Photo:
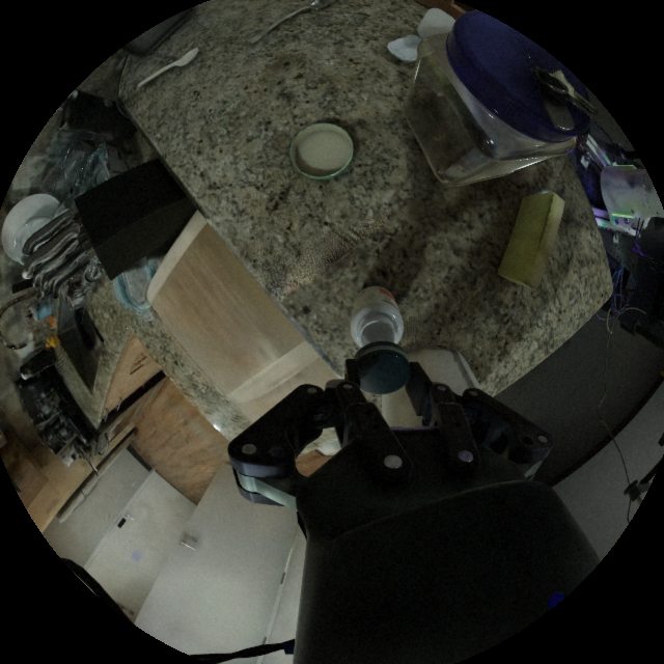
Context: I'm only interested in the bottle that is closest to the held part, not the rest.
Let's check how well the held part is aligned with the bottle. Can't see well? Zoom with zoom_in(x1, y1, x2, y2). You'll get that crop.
zoom_in(340, 300, 450, 410)
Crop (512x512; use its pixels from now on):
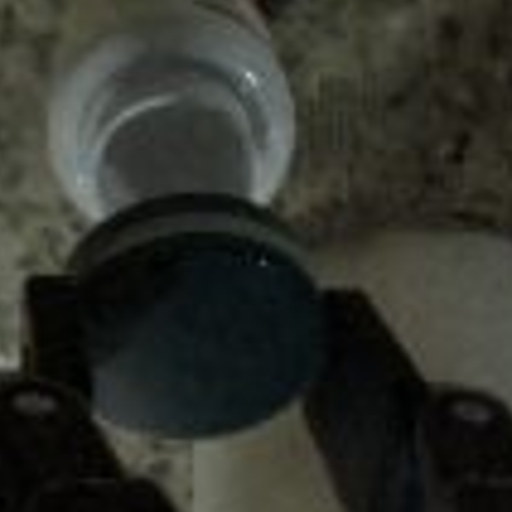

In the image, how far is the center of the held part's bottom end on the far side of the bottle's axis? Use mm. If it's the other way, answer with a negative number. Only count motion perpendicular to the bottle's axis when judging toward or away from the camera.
3.2

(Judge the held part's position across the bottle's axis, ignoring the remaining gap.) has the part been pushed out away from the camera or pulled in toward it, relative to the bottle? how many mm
pushed out away from the camera, 3.2 mm

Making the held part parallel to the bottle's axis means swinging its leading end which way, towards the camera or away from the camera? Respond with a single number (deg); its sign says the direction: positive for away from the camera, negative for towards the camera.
14

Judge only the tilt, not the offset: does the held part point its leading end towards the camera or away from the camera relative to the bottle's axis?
Towards

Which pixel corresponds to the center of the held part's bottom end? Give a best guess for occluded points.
(187, 295)

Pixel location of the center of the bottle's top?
(175, 178)

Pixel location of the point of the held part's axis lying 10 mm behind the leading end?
(192, 341)

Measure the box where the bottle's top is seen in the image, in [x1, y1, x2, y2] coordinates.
[88, 95, 261, 256]

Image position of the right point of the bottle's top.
(262, 170)

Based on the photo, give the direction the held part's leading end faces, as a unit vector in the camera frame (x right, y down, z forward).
[0.08, -0.57, 0.82]

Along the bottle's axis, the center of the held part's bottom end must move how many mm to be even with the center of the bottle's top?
38.1 mm

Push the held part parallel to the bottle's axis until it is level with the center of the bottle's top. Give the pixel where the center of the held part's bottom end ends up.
(179, 194)

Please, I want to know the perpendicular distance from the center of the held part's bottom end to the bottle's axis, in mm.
3.2
